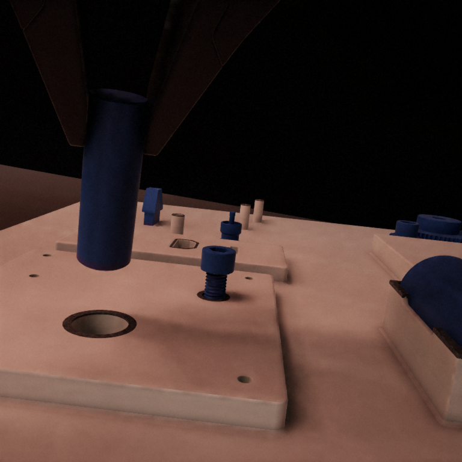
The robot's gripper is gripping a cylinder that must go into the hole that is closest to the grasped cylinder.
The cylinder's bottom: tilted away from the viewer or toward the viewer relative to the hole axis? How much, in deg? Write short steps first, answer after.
If it were straight, the cylinder would be seen about 75° from end-on
It's seen about 61° from end-on
Its rear end leans 75 - 61 = 14° toward the viewer, so its bottom points away from the viewer
So: Away, 14°
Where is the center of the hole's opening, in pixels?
(100, 323)
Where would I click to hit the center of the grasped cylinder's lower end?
(103, 258)
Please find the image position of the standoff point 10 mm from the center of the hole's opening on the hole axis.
(101, 292)
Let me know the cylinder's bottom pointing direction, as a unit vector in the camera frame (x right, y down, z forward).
[-0.19, 0.90, 0.40]
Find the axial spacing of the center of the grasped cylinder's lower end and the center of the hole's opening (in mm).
19.9 mm
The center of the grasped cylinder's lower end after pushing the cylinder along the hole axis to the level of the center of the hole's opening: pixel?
(100, 320)
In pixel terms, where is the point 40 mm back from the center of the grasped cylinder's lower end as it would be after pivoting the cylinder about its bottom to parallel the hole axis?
(110, 124)
